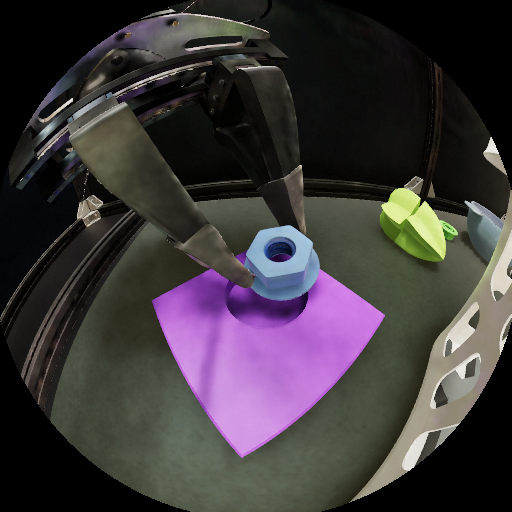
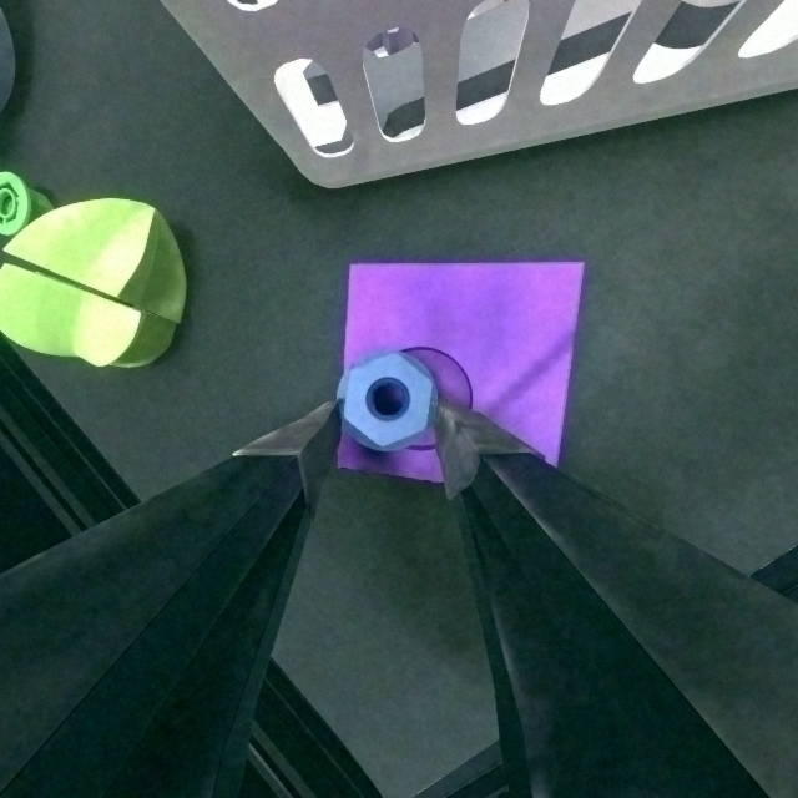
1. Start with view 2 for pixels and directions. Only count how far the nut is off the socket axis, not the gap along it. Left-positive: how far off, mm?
9.6 mm
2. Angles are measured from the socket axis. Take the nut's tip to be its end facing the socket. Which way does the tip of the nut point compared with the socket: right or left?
Left
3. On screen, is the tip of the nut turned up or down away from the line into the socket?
down
